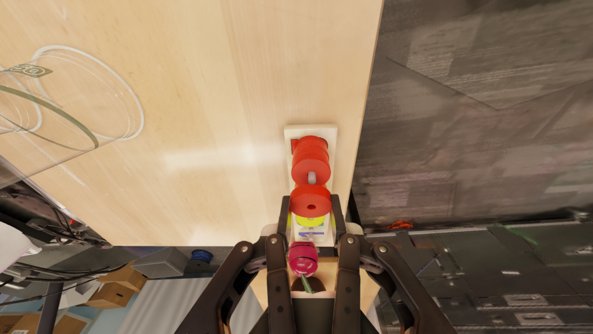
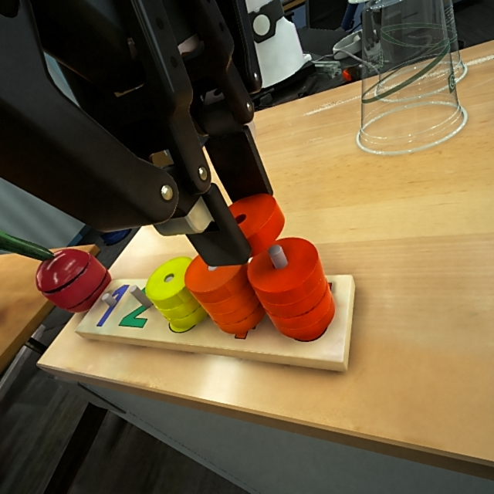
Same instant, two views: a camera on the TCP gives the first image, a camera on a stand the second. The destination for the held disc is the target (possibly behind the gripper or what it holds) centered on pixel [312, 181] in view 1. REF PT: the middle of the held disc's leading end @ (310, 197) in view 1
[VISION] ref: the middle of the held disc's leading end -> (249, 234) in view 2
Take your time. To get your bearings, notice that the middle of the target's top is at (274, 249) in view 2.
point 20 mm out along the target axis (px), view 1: (313, 198)
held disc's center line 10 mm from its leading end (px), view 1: (310, 207)
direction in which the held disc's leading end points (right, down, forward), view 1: [0.04, -0.72, 0.70]
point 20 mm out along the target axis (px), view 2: (259, 217)
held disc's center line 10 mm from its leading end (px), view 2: (239, 218)
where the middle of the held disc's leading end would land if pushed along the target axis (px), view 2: (256, 247)
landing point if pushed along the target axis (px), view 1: (310, 189)
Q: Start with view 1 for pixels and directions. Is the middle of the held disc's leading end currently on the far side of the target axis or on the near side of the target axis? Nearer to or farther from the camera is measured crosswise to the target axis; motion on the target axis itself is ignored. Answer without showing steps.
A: far side
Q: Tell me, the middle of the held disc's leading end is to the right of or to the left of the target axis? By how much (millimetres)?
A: 2.1 mm left
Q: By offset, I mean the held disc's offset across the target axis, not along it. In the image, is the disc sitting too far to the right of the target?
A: No
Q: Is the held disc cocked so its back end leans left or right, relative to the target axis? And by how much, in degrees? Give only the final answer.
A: 1.0° left
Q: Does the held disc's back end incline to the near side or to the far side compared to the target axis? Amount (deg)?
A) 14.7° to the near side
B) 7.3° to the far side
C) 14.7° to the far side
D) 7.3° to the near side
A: B
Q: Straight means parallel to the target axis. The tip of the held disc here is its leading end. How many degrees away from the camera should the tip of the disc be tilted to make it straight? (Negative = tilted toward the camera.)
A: 7.3°
